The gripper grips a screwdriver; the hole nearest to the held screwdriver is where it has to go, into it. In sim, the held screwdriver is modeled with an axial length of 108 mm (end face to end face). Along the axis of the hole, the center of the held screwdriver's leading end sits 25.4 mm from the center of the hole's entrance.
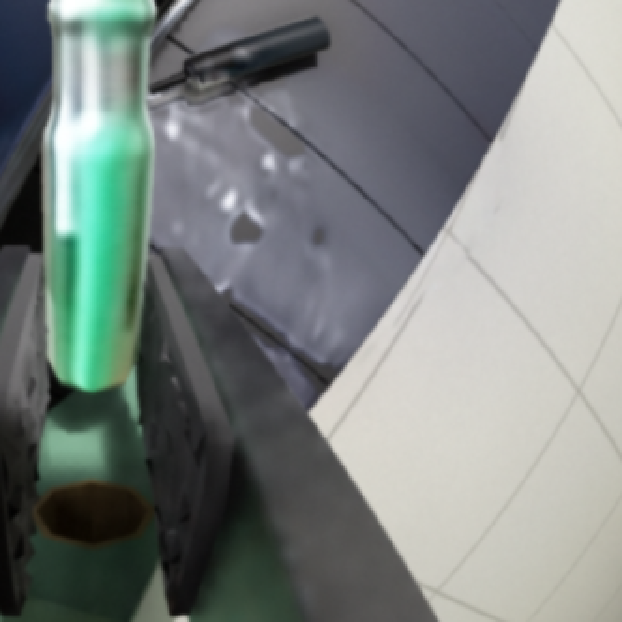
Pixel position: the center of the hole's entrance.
(92, 510)
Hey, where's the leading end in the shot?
(92, 368)
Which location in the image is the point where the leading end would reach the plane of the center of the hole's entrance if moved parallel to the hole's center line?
(92, 505)
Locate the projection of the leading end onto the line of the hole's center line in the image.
(92, 372)
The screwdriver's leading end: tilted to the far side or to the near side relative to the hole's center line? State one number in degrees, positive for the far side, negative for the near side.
25
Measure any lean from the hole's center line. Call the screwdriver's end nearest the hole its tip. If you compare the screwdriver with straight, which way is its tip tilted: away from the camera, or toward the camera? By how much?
Away from the camera, 25 degrees
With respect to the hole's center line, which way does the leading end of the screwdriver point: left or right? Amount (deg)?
Left, 1°
